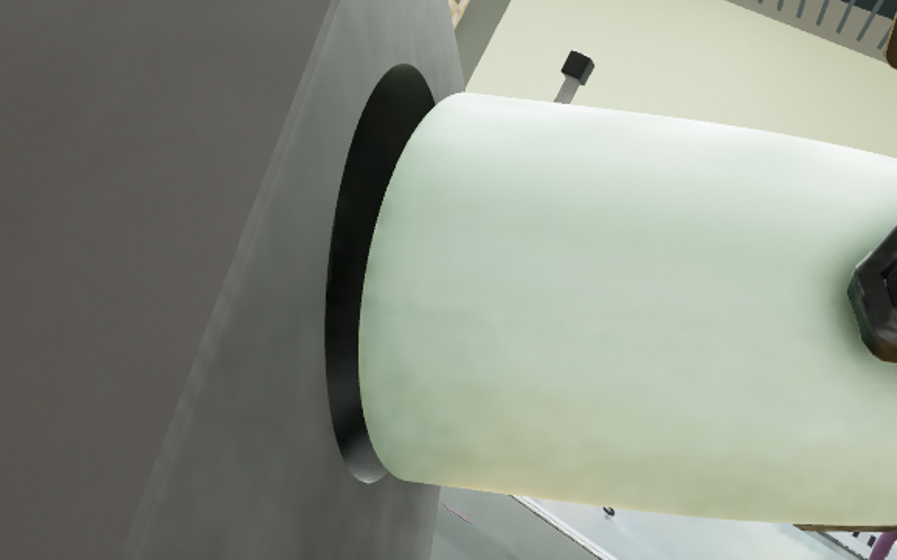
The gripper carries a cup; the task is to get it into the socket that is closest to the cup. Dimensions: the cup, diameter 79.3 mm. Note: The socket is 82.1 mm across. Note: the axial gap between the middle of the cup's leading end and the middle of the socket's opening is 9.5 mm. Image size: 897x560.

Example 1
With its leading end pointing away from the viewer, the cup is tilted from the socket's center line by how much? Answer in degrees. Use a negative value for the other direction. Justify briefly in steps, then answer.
If it were straight, the cup would be seen about 79° from end-on
It's seen about 69° from end-on
Its rear end leans 79 - 69 = 10° toward the viewer, so its leading end points away from the viewer
Answer: 10

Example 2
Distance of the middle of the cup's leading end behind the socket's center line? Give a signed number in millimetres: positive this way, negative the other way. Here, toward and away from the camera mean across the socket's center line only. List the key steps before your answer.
Leading end at (454, 278), socket at (404, 264)
Gap along the axis ≈ 9.5 mm
Pushed straight in, it lands at (410, 276)
Its miss has a component of 6.6 px away from the viewer
Scale that way ≈ 1.27 px/mm
Offset = 6.6 / 1.27 = 5.2 mm
Answer: 5.2

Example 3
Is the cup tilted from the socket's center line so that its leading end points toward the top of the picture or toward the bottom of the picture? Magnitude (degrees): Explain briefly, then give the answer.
Leading end at (454, 278)
50 mm back along its center line: (693, 308)
If it were straight, that would be at (691, 291)
The difference has a component of 16.3 px toward the bottom of the picture
At about 5.02 px/mm, that's 16.3 / 5.02 = 3.2 mm
Its rear end leans asin(3.2 / 50) = 4° that way, so its leading end points toward the top of the picture
Answer: Up, 4°

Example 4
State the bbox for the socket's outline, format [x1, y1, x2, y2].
[325, 63, 447, 480]

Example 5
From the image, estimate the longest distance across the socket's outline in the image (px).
419 px

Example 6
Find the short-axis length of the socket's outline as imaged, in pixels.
117 px

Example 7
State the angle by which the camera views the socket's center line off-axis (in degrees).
75°

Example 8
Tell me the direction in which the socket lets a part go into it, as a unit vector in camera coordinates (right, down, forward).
[-1.00, -0.05, 0.05]

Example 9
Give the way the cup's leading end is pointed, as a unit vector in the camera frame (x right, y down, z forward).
[-0.97, -0.08, 0.23]
